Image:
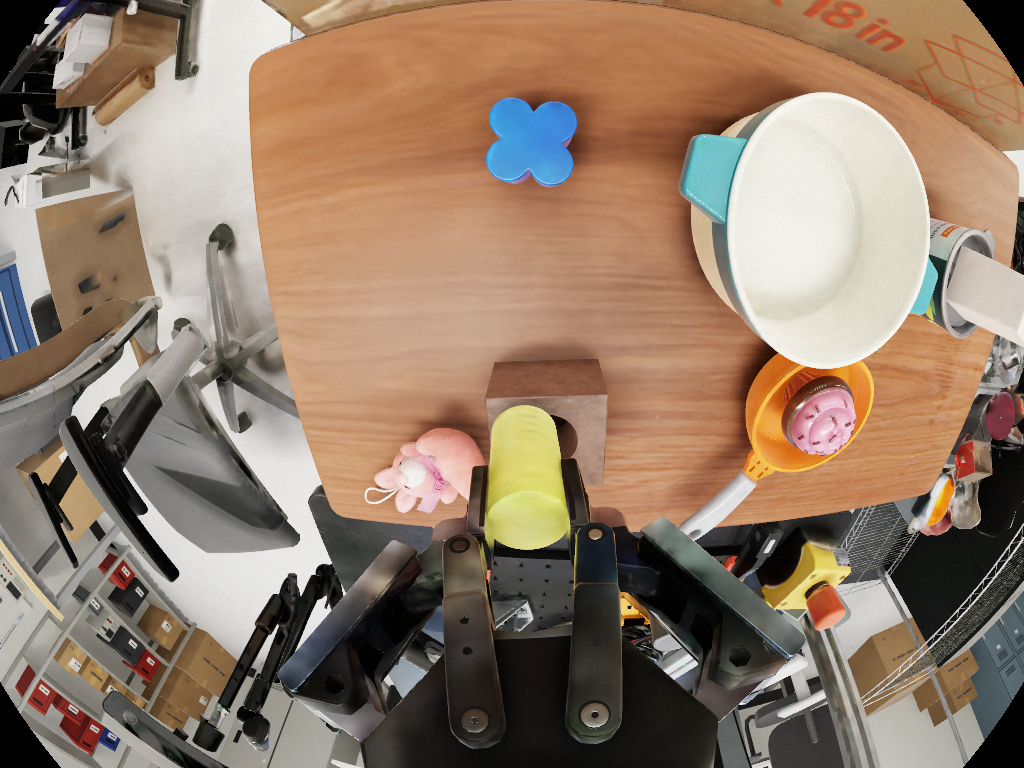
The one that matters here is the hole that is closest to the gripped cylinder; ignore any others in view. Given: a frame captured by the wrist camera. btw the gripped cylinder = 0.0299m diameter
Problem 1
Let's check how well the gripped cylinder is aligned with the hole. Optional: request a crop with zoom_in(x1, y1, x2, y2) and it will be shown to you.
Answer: zoom_in(400, 300, 650, 550)
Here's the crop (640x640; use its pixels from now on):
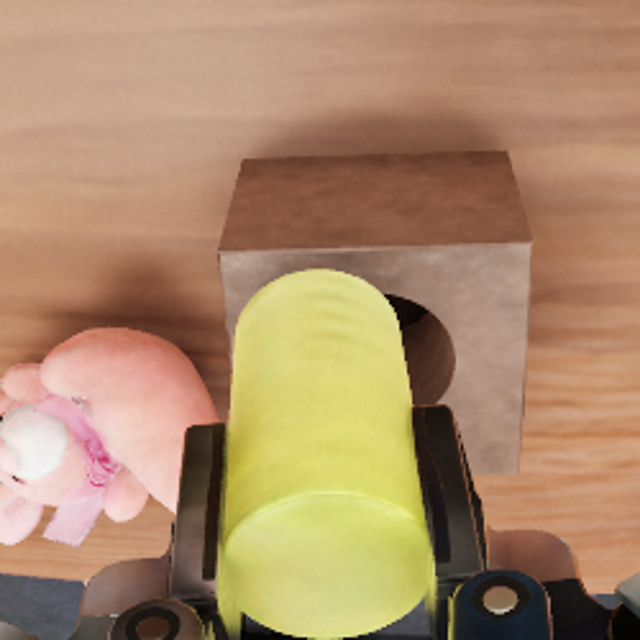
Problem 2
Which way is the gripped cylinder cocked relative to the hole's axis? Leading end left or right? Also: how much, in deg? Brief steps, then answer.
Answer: Leading end at (317, 339)
50 mm back along its center line: (327, 533)
If it were straight, that would be at (300, 532)
The difference has a component of 27.1 px right
At about 7.02 px/mm, that's 27.1 / 7.02 = 3.9 mm
Its tail end leans asin(3.9 / 50) = 4° that way, so its leading end points left
So: 4° left
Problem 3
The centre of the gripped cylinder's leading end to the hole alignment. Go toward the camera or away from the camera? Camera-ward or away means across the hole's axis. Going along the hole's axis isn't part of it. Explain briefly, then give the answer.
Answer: Leading end at (317, 339), hole at (373, 363)
Gap along the axis ≈ 9.2 mm
Pushed straight in, it lands at (320, 311)
Its miss has a component of 49.1 px toward the camera
Scale that way ≈ 4.33 px/mm
Offset = 49.1 / 4.33 = 11.3 mm
So: Away
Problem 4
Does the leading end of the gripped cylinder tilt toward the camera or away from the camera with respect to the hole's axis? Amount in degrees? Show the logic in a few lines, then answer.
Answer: Leading end at (317, 339)
50 mm back along its center line: (327, 533)
If it were straight, that would be at (300, 532)
The difference has a component of 0.2 px away from the camera
At about 4.94 px/mm, that's 0.2 / 4.94 = 0.0 mm
Its tail end leans asin(0.0 / 50) = 0° that way
So: 0°
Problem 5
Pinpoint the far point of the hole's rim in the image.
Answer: (369, 427)
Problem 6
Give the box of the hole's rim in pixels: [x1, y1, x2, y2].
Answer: [291, 293, 455, 427]
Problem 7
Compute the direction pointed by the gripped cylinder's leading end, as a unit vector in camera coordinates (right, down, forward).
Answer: [0.00, -0.46, 0.89]
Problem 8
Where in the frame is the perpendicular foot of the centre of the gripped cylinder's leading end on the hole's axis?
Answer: (373, 391)
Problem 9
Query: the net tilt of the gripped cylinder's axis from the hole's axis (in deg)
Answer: 4
